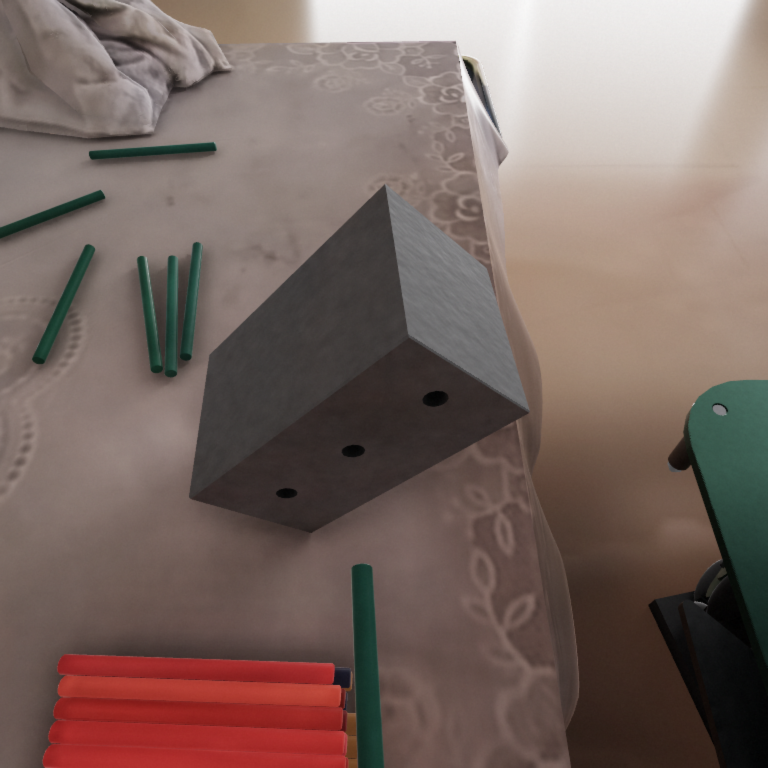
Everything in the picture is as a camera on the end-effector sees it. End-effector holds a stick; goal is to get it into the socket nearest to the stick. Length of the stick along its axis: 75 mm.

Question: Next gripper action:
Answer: It's lined up and straight, so slide it straight in.
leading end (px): [361, 567]
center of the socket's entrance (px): [353, 451]
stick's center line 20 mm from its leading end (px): [365, 660]
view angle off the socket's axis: 58.8 deg
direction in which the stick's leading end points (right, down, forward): [-0.07, -0.77, 0.64]
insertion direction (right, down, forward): [-0.08, -0.79, 0.61]
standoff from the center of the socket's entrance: 31.2 mm
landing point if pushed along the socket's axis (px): [354, 451]
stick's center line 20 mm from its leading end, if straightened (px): [367, 660]
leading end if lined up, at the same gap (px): [360, 566]
